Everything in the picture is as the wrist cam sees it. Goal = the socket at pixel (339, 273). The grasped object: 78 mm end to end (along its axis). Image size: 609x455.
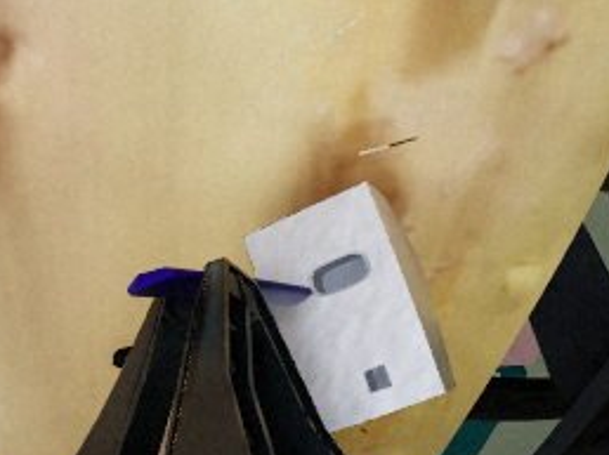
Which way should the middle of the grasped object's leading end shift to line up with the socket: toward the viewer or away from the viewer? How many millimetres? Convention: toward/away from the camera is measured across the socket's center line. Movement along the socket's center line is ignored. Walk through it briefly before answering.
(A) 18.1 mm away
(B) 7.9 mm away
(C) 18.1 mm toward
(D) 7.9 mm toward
Leading end at x=299, y=297, socket at x=339, y=273
Gap along the axis ≈ 6.1 mm
Pushed straight in, it lands at x=306, y=298
Its miss has a component of 26.1 px away from the viewer
Scale that way ≈ 3.31 px/mm
Offset = 26.1 / 3.31 = 7.9 mm
Answer: D
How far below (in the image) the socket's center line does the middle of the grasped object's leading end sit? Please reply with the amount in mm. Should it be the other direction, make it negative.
9.3
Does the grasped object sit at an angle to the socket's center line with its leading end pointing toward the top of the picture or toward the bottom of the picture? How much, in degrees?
2 degrees up
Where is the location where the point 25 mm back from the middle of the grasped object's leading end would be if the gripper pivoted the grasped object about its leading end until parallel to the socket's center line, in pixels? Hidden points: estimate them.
x=268, y=292
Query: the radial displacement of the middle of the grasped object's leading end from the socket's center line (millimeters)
12.2
